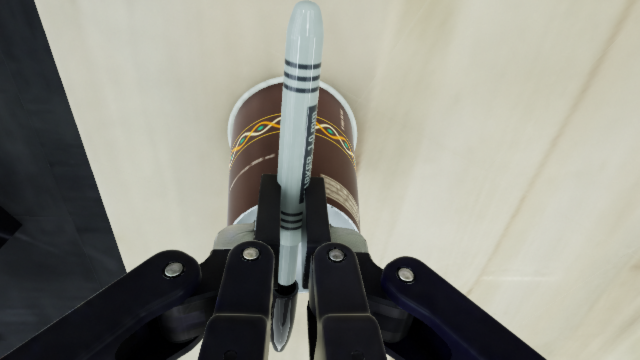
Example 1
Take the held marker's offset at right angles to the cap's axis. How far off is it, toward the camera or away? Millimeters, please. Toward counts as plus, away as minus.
-1.9 mm
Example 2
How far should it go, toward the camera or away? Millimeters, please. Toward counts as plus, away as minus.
+1.9 mm
